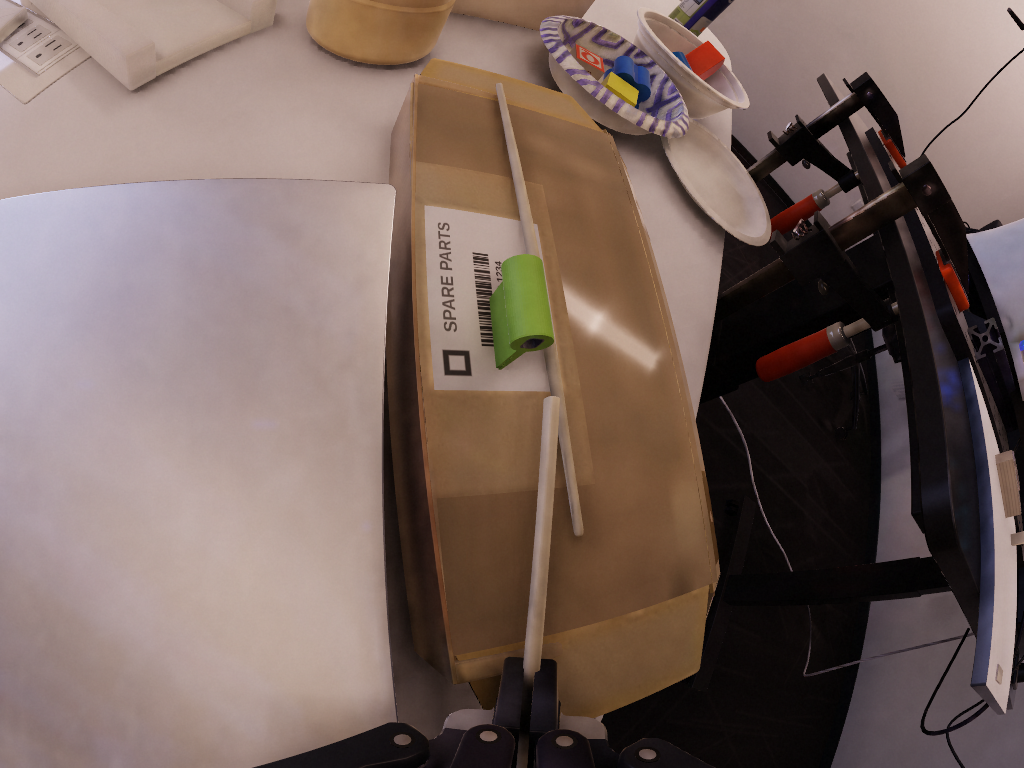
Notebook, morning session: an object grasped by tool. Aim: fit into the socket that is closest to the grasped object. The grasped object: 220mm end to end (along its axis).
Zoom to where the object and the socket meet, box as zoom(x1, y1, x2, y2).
zoom(460, 320, 630, 490)
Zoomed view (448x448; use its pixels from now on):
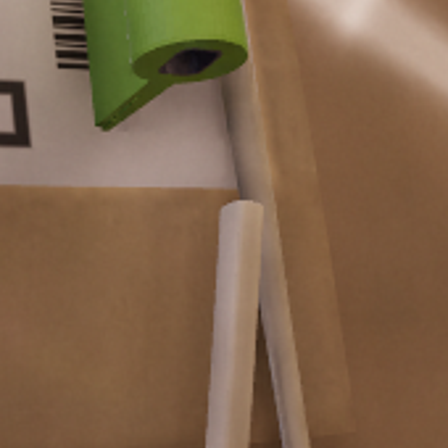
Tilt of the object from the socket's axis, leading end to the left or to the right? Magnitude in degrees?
right, 10°
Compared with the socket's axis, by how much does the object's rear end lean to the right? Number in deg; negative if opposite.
-10
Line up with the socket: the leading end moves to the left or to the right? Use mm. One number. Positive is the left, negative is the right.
+4
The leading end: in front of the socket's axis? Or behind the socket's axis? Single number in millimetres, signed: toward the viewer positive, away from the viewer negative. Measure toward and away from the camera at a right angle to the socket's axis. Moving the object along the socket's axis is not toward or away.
-3
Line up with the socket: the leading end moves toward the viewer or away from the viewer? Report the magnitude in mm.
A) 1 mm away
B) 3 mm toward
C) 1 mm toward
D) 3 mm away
B
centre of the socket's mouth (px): (190, 62)
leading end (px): (242, 205)
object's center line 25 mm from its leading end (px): (229, 425)
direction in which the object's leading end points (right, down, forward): [0.07, -0.96, 0.26]
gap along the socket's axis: 17 mm
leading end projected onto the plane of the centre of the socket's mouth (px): (223, 66)
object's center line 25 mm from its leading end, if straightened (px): (269, 423)
